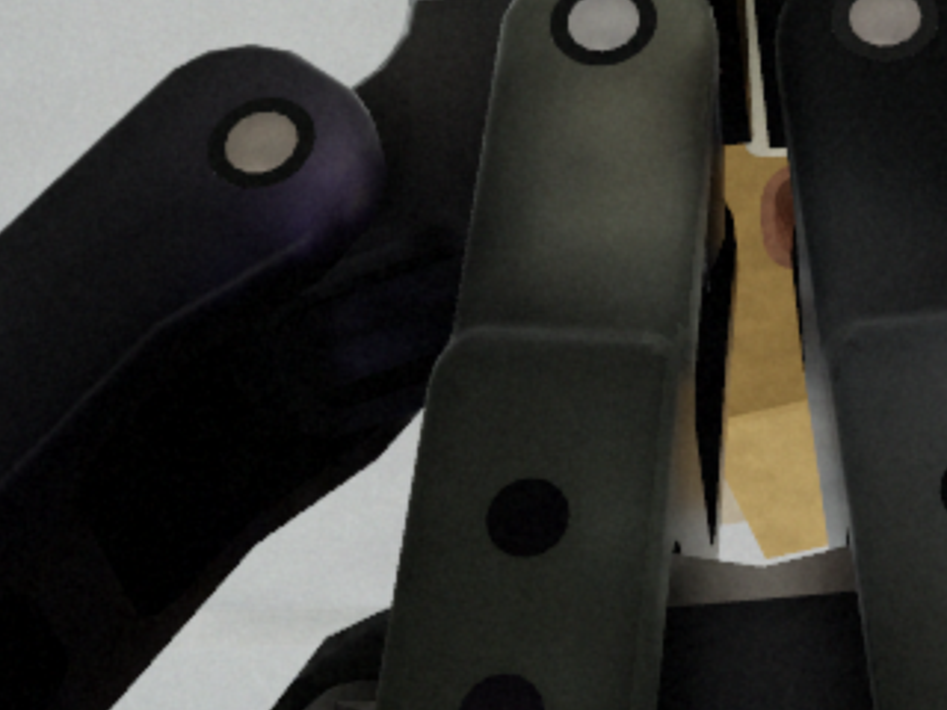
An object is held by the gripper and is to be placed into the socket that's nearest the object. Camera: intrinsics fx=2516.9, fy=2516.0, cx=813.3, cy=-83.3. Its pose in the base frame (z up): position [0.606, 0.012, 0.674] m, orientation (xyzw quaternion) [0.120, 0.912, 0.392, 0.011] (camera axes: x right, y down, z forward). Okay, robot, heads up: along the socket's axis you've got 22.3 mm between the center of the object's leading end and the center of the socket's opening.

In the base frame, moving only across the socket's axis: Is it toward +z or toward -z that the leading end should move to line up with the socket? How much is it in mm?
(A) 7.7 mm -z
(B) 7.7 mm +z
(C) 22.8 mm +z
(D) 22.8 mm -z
A

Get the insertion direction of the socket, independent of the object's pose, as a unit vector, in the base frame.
[0.00, 1.00, 0.00]

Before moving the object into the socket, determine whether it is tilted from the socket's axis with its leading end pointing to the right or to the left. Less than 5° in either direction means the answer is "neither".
left

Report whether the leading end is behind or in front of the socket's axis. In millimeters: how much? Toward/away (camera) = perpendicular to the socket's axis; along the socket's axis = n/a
in front, 7.6 mm

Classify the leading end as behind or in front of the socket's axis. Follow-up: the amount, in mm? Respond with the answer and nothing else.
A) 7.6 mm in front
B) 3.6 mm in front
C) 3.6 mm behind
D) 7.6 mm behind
A

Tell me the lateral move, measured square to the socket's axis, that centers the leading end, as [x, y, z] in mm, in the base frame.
[0.1, 0.0, -7.7]

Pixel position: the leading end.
(777, 130)

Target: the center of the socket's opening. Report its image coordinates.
(827, 209)

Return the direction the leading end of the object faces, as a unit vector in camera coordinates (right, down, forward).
[0.03, 0.70, 0.72]

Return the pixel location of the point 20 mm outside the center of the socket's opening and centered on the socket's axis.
(777, 79)

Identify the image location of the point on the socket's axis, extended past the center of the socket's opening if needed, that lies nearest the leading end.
(771, 63)

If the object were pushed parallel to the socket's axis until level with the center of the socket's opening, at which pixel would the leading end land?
(834, 275)
